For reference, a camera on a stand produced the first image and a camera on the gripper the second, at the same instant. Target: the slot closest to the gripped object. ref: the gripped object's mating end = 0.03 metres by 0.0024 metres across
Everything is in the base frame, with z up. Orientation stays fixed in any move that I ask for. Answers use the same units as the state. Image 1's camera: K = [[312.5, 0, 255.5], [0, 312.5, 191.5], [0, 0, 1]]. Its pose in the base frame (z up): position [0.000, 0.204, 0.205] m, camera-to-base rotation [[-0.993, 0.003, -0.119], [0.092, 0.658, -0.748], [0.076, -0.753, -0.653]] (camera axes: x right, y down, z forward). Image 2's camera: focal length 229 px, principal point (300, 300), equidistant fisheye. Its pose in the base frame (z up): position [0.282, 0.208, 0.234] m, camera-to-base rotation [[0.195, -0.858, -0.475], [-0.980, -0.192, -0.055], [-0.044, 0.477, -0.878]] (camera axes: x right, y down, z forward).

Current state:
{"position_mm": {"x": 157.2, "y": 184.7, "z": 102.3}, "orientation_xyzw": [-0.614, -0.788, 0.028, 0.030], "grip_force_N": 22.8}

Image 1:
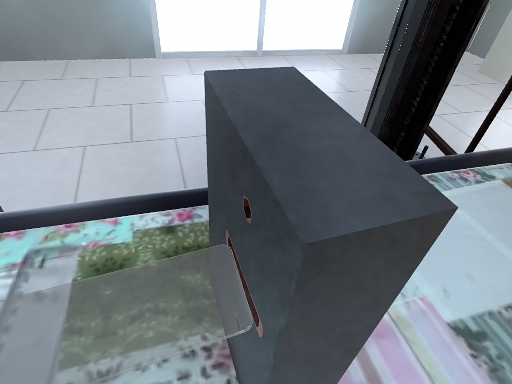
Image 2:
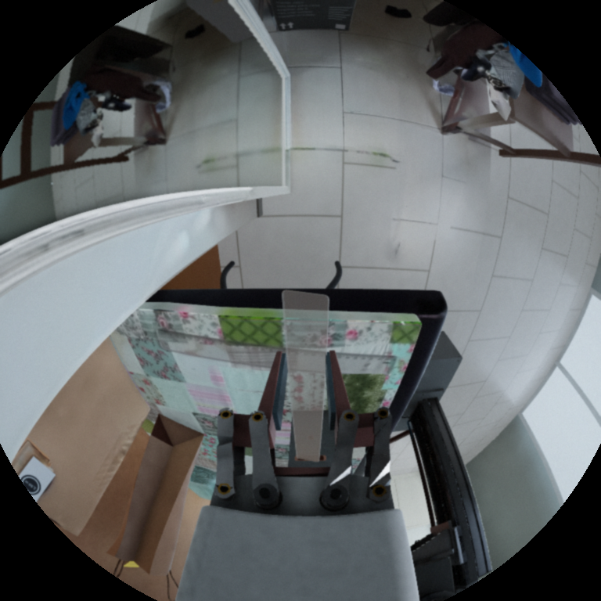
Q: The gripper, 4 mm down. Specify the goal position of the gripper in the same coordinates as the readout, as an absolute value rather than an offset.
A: {"x": 157.2, "y": 184.7, "z": 98.3}
